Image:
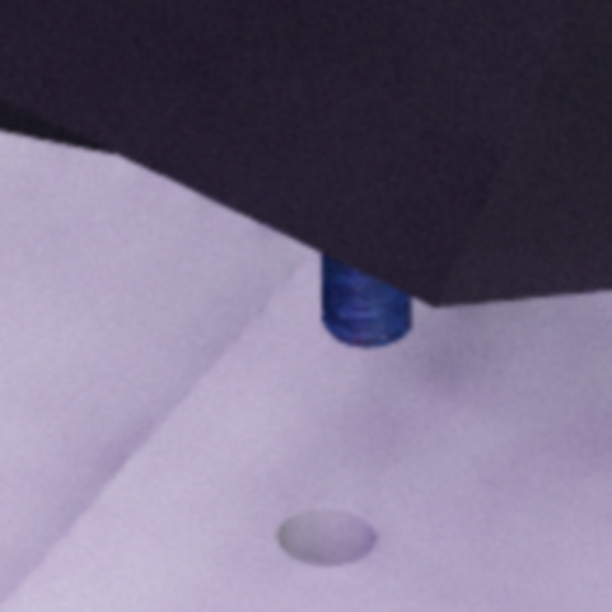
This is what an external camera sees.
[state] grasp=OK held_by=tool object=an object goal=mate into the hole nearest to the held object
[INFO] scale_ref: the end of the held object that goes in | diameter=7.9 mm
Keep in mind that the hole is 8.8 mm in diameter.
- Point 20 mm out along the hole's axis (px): (332, 363)

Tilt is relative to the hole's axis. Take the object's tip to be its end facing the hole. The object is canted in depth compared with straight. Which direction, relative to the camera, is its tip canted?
Away from the camera

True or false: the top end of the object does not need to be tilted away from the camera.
False

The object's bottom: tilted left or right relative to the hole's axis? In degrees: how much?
Right, 2 degrees
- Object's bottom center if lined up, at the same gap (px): (332, 364)
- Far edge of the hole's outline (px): (327, 506)
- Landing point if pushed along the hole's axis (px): (358, 491)

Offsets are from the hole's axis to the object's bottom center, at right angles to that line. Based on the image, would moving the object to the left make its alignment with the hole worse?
No

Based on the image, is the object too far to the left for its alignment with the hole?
No
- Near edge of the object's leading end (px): (365, 349)
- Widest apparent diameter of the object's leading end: 90 px
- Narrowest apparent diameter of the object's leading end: 54 px

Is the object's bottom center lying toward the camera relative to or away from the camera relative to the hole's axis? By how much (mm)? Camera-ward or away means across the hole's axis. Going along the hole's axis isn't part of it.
Away, 7 mm

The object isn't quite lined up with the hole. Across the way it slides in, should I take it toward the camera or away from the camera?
toward
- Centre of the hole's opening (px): (326, 535)
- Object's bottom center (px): (366, 322)
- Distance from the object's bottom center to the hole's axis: 8 mm
